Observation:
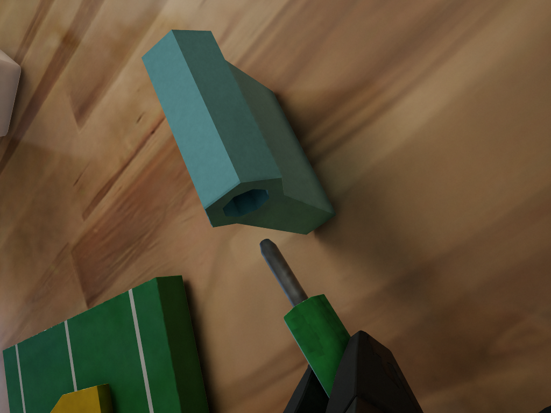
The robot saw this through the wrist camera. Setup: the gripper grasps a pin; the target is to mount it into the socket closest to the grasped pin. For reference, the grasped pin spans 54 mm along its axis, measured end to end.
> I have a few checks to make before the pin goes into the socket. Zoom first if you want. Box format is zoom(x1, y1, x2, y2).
zoom(100, 100, 410, 410)
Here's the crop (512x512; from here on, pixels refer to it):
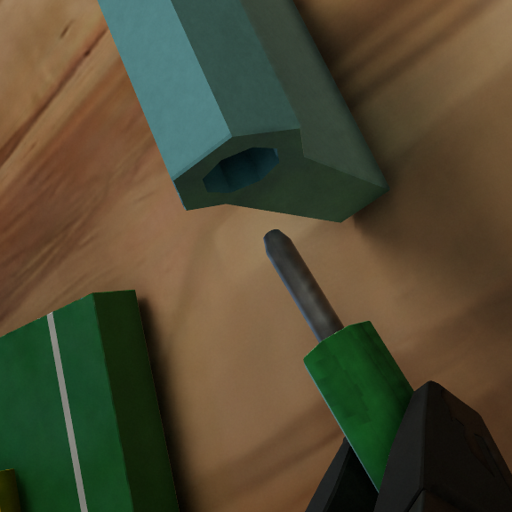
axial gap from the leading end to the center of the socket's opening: 9.0 mm
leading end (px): [270, 233]
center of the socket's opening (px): [241, 170]
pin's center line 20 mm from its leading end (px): [326, 326]
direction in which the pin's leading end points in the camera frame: [-0.49, -0.78, 0.40]
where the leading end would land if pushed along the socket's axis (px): [251, 191]
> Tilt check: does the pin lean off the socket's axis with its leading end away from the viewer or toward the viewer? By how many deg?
0°
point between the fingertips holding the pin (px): [419, 417]
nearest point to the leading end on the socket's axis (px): [261, 214]
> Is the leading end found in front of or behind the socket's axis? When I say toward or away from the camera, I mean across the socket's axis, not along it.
behind
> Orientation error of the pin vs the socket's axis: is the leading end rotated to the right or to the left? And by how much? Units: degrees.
6° left
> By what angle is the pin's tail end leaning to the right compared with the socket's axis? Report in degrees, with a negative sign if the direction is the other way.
6
